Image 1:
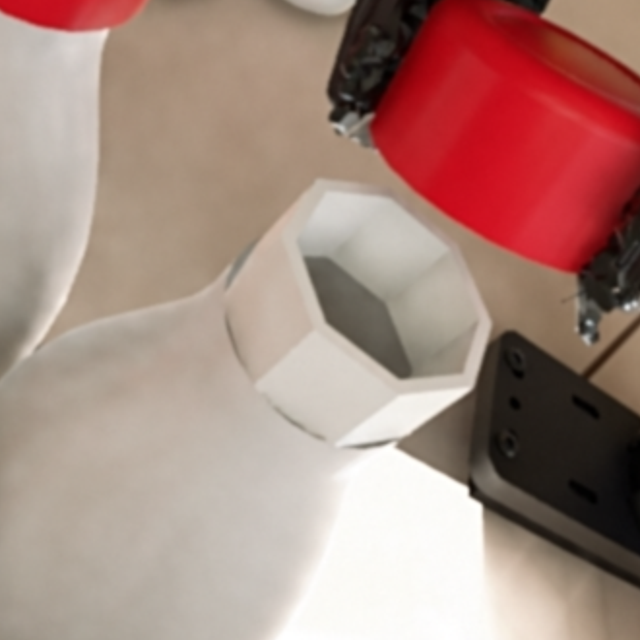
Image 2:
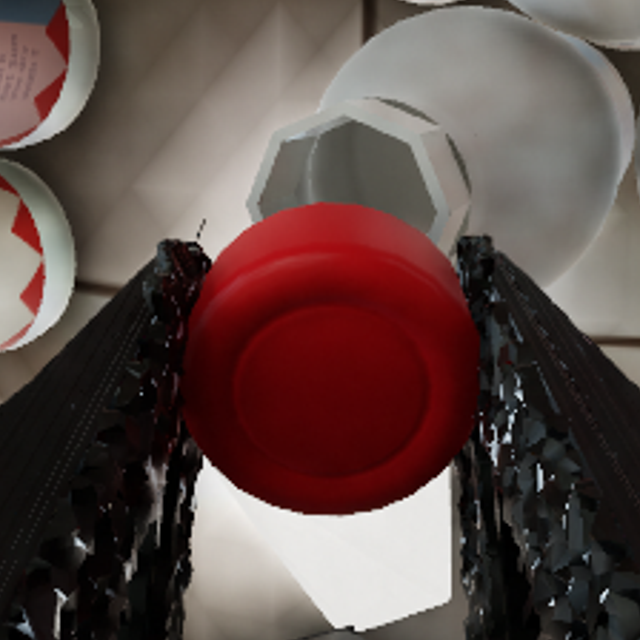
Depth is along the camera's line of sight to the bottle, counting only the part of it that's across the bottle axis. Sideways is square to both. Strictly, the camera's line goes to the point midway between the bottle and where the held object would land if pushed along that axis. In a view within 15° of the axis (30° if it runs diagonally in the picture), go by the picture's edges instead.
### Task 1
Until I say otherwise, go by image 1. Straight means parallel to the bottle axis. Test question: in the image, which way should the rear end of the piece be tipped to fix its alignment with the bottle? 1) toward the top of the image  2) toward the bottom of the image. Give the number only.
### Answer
2

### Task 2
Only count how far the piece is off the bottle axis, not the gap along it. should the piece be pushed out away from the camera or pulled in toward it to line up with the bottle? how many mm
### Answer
pulled in toward the camera, 12.5 mm

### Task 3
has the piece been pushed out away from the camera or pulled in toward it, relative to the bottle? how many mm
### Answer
pushed out away from the camera, 12.5 mm

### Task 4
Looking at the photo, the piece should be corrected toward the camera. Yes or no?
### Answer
Yes
